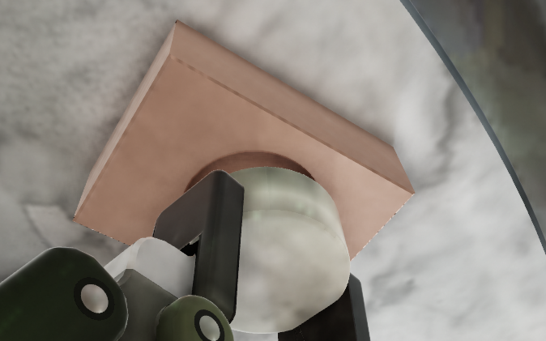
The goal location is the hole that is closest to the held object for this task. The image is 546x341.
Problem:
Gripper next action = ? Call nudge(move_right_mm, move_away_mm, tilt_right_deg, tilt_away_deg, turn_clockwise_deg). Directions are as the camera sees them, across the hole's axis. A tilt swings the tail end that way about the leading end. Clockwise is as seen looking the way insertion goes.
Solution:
nudge(-2.3, 4.4, 0, -1, 0)
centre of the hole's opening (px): (252, 211)
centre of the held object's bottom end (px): (262, 230)
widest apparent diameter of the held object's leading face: 154 px
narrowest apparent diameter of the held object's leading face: 119 px
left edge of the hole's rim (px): (181, 217)
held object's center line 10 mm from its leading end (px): (265, 258)
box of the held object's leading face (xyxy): [185, 166, 339, 286]
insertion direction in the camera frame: [-0.04, -0.55, 0.83]
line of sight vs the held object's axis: 39 deg
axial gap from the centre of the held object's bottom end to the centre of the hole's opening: 0.014 m
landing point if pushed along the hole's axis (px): (260, 197)
